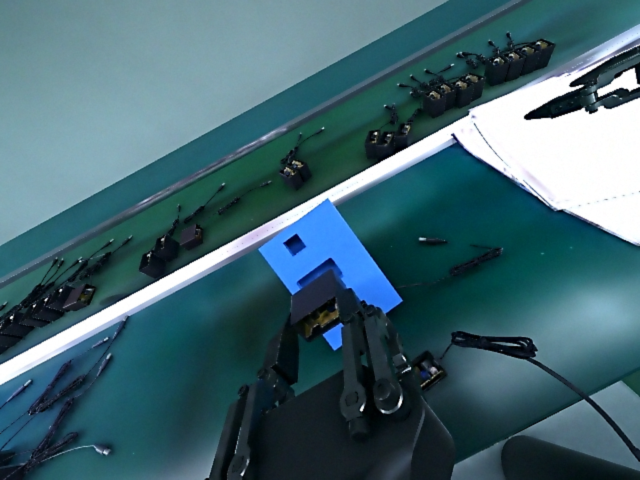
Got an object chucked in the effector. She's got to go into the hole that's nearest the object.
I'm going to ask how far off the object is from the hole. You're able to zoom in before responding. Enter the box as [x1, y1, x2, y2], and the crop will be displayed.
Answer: [270, 230, 370, 330]
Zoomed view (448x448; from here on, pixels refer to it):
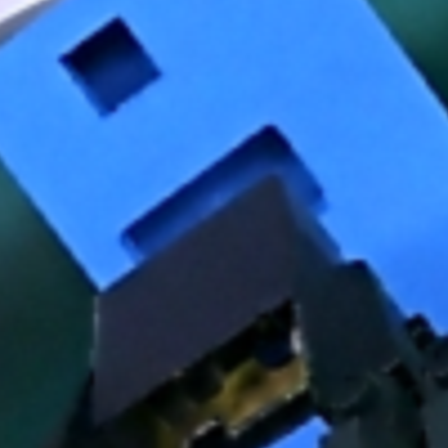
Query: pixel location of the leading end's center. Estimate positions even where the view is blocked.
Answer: [217, 270]
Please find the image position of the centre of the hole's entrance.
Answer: [224, 220]
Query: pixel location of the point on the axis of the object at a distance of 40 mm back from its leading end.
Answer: [239, 400]
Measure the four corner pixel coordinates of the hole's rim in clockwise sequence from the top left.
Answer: [114, 236], [272, 120], [335, 205], [177, 320]
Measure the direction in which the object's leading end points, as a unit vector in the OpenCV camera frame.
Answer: [-0.11, -0.37, 0.92]
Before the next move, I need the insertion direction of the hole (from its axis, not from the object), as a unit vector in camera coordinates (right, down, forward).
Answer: [-0.02, -0.04, 1.00]
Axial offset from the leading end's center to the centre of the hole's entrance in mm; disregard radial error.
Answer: Hard to tell when looking along the axis: roughly 18 to 44 mm. A side view would settle it.
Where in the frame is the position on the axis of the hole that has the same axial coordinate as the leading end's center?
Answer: [228, 261]
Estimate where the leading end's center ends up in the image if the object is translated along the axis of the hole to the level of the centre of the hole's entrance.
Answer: [215, 227]
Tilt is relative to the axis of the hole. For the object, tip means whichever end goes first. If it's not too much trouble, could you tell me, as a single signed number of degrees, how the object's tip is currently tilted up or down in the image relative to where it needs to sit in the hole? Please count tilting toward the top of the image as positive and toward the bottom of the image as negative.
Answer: +20°
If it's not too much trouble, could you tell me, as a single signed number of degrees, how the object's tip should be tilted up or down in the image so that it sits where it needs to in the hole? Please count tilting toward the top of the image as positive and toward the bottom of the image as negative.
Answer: -20°
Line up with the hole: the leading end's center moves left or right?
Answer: right
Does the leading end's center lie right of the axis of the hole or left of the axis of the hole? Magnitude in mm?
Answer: left, 2.5 mm
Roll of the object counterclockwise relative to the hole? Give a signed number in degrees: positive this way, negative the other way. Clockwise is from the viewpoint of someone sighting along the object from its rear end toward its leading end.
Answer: 1
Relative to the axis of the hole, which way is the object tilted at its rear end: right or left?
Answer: right
